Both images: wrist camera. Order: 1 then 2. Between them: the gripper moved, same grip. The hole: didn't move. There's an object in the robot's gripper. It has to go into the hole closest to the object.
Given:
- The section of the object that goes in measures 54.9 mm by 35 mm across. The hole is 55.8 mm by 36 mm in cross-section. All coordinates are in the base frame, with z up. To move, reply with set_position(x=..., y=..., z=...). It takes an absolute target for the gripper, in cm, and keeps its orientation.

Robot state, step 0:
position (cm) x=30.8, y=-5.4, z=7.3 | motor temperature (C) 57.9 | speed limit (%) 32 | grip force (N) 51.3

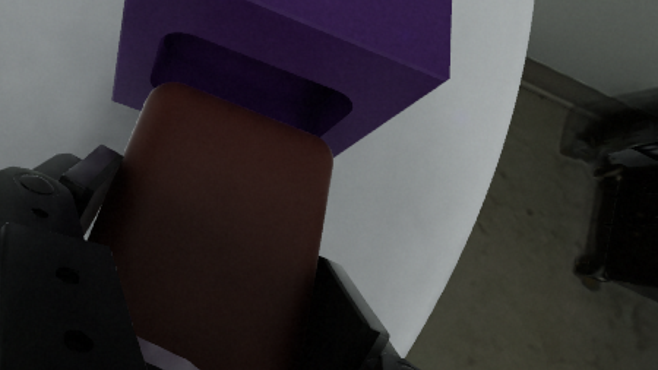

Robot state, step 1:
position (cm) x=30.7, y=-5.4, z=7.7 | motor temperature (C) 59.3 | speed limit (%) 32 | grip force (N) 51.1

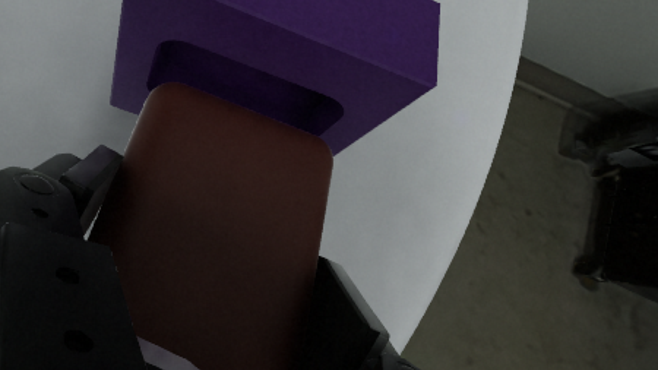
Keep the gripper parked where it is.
set_position(x=30.7, y=-5.4, z=7.7)
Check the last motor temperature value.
59.3 C
